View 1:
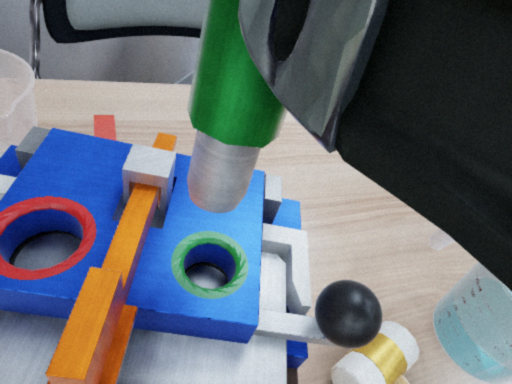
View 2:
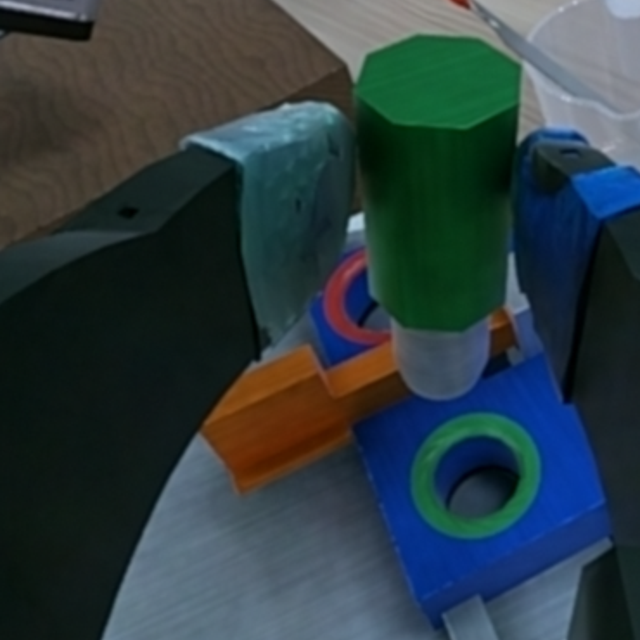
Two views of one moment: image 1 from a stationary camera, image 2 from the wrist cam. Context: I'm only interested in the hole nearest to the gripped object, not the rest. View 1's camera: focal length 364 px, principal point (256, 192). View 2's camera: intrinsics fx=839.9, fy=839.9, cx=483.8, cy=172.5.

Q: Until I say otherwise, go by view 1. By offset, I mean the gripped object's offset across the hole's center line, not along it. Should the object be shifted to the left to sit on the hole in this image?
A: No
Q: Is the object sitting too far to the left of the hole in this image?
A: Yes
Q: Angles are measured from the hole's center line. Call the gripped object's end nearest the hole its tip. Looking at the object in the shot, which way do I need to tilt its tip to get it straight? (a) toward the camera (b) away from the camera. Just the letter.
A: b
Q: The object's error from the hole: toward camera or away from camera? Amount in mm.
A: Away from camera, 0.9 mm.
